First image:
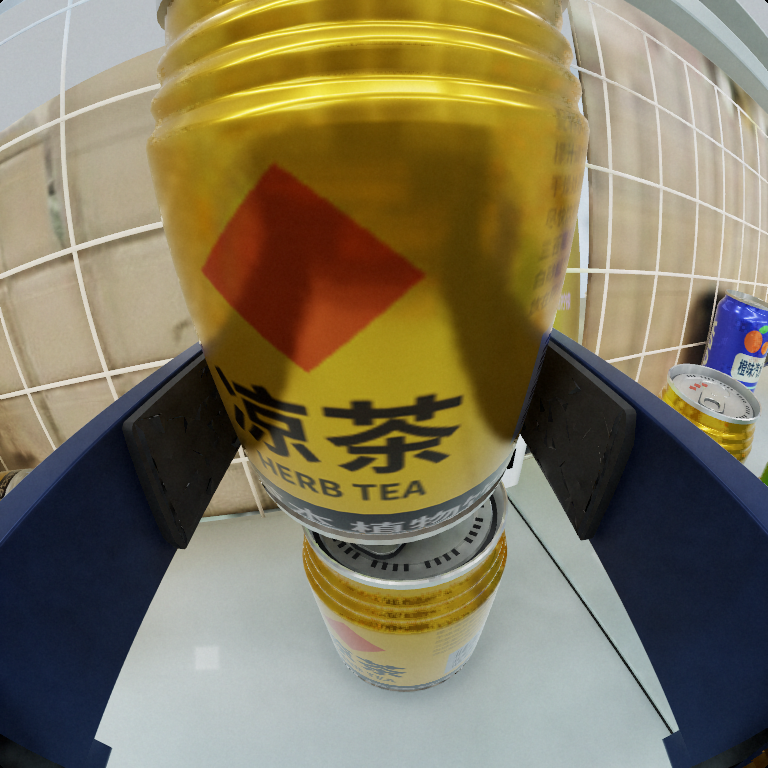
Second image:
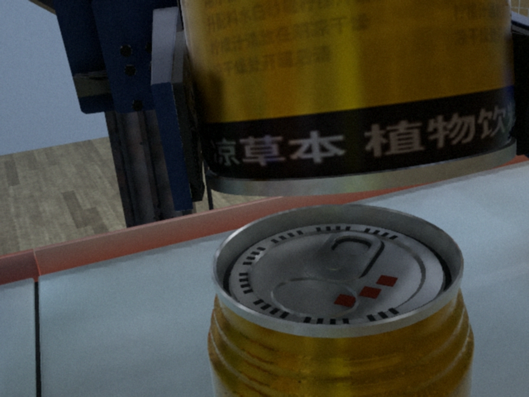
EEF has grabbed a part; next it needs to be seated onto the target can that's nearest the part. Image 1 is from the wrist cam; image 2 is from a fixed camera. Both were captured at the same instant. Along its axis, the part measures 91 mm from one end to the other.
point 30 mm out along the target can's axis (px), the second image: (328, 131)

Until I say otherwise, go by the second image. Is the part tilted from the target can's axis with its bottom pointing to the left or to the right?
right

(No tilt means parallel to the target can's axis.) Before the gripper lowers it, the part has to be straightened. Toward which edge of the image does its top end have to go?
Right
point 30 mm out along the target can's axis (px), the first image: (401, 403)
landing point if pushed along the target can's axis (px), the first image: (384, 489)
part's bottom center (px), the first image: (380, 424)
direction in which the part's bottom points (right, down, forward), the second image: [0.12, 0.98, 0.17]

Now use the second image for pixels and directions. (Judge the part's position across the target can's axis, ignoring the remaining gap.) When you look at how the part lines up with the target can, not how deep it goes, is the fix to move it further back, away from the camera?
Yes

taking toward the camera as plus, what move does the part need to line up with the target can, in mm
-1 mm
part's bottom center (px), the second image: (355, 165)
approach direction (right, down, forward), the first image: [0.05, 0.88, 0.47]

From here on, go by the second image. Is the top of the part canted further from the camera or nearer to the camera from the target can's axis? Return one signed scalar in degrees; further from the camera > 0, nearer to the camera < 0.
12.5

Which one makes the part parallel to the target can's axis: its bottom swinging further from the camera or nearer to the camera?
further
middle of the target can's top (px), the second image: (333, 253)

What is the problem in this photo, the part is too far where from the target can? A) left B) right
B
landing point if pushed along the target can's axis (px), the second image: (357, 255)
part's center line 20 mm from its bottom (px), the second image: (346, 72)
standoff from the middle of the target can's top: 2.2 cm
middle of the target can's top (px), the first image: (403, 494)

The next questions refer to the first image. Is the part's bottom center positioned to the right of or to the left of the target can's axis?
left
